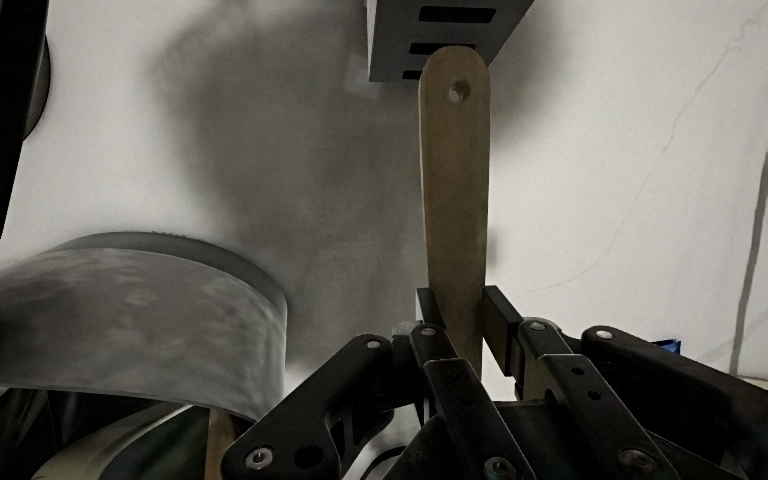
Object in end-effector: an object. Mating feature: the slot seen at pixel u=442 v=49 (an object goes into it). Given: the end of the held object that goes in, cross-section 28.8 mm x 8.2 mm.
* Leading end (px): (453, 48)
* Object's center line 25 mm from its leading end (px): (454, 111)
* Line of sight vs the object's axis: 71°
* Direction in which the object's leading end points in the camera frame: [-0.03, -0.99, -0.12]
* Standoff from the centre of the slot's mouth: 9.5 mm
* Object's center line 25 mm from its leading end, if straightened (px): (456, 107)
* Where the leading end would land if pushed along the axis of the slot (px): (452, 25)
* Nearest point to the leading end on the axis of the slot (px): (443, 69)
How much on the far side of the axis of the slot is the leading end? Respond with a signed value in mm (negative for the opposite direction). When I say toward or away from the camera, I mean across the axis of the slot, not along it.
-16.0
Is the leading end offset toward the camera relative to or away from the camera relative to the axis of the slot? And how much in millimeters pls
16.0 mm toward
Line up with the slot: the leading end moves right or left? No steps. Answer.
Left
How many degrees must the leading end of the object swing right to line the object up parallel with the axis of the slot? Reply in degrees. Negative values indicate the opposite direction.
-2
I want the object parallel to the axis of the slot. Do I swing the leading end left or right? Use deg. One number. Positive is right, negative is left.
-2
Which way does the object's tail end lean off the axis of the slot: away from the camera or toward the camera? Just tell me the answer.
Away
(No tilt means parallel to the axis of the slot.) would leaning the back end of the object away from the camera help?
no
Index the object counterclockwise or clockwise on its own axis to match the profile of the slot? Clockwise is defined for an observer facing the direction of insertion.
Clockwise
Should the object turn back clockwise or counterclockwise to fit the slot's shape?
clockwise
